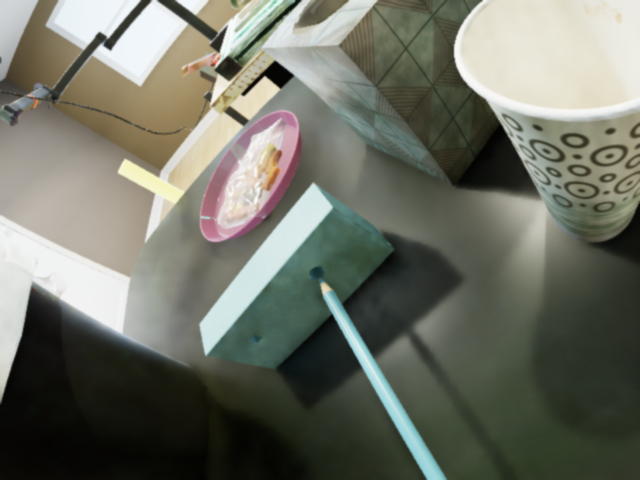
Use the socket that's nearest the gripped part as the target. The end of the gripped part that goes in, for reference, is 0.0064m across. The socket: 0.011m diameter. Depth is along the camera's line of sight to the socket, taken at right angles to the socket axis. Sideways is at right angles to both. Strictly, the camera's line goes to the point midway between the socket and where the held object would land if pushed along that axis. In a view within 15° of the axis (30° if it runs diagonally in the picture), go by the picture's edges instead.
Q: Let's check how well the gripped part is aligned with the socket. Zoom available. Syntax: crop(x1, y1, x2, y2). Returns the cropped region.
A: crop(280, 240, 380, 340)
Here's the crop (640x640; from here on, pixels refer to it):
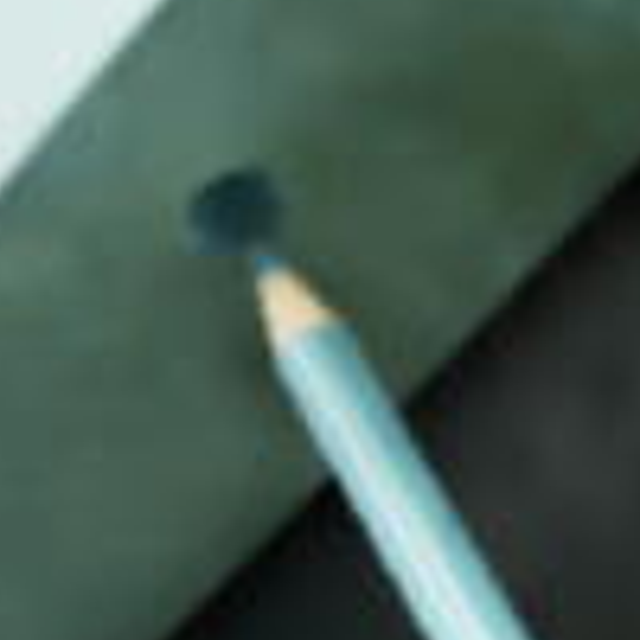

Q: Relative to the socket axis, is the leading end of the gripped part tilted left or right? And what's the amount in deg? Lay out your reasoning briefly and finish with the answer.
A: Leading end at (254, 246)
30 mm back along its center line: (385, 476)
If it were straight, that would be at (386, 476)
The difference has a component of 0.6 px left
At about 11.76 px/mm, that's 0.6 / 11.76 = 0.1 mm
Its tail end leans asin(0.1 / 30) = 0° that way
Answer: 0 degrees

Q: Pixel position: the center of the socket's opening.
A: (235, 212)

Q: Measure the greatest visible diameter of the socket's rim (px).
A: 113

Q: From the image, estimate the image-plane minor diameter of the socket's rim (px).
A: 75

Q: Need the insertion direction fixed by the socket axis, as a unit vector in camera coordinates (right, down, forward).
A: [-0.37, -0.58, 0.73]

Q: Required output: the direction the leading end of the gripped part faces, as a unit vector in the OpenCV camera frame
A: [-0.37, -0.58, 0.73]

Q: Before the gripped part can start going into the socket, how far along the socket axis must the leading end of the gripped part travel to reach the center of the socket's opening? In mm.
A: 7.5 mm

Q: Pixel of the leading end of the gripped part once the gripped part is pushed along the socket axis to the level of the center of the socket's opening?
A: (225, 195)
